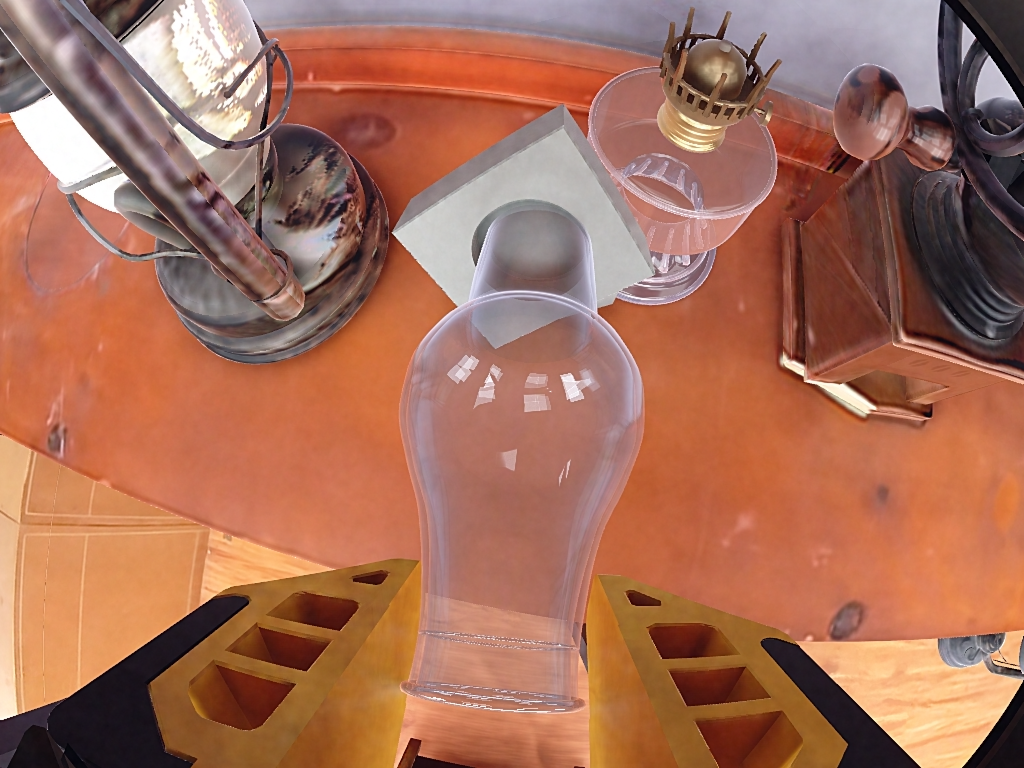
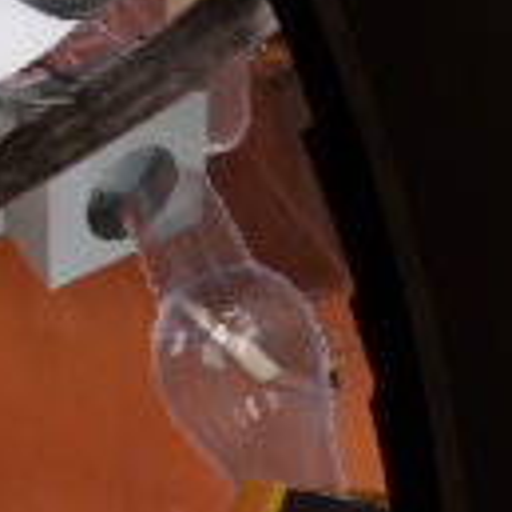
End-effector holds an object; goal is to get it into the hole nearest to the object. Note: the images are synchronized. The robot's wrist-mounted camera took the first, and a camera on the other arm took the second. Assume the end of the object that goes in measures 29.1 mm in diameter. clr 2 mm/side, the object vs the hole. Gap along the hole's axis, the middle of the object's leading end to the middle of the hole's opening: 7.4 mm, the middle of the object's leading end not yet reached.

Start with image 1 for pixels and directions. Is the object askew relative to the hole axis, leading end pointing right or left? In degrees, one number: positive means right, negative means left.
0.1

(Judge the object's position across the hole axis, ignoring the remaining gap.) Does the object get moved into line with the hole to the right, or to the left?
left

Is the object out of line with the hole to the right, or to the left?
right

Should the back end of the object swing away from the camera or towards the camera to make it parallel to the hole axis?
towards

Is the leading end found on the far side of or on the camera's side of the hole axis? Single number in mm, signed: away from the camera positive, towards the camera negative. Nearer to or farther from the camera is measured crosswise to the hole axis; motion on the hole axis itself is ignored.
-6.8

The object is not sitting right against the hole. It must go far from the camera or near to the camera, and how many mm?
Far from the camera, by 6.8 mm.
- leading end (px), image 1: [538, 245]
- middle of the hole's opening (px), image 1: [530, 253]
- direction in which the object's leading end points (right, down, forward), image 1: [0.09, -0.85, 0.52]
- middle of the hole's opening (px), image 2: [132, 193]
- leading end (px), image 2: [163, 194]
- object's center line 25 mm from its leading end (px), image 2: [203, 278]
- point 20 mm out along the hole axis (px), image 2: [173, 246]
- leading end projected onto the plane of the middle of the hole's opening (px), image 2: [148, 175]
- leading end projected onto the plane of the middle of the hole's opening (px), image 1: [539, 232]

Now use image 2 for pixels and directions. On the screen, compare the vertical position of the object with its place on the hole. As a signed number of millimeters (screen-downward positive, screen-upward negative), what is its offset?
-7.0 mm
